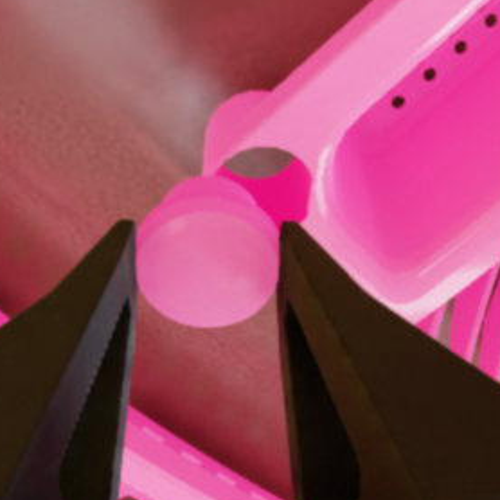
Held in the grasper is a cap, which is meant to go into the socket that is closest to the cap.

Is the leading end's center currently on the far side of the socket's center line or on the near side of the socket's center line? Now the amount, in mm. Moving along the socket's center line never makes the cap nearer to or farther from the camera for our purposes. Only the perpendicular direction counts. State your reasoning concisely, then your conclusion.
Leading end at (208, 220), socket at (262, 194)
Gap along the axis ≈ 6.9 mm
Pushed straight in, it lands at (209, 205)
Its miss has a component of 8.7 px to the far side
Scale that way ≈ 3.85 px/mm
Offset = 8.7 / 3.85 = 2.3 mm
Final answer: 2.3 mm to the far side
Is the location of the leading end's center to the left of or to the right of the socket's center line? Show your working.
Leading end at (208, 220), socket at (262, 194)
Gap along the axis ≈ 6.9 mm
Pushed straight in, it lands at (209, 205)
Its miss has a component of 53.7 px left
Scale that way ≈ 4.42 px/mm
Offset = 53.7 / 4.42 = 12.1 mm
Final answer: Left
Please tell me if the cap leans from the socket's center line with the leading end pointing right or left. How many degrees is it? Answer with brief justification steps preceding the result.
Leading end at (208, 220)
20 mm back along its center line: (207, 273)
If it were straight, that would be at (206, 274)
The difference has a component of 1.3 px right
At about 5.28 px/mm, that's 1.3 / 5.28 = 0.2 mm
Its tail end leans asin(0.2 / 20) = 1° that way, so its leading end points left
Final answer: 1° left
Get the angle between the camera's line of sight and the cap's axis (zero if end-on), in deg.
30
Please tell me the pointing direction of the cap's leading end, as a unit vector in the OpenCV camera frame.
[0.02, -0.36, 0.93]
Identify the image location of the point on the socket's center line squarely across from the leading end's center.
(264, 210)
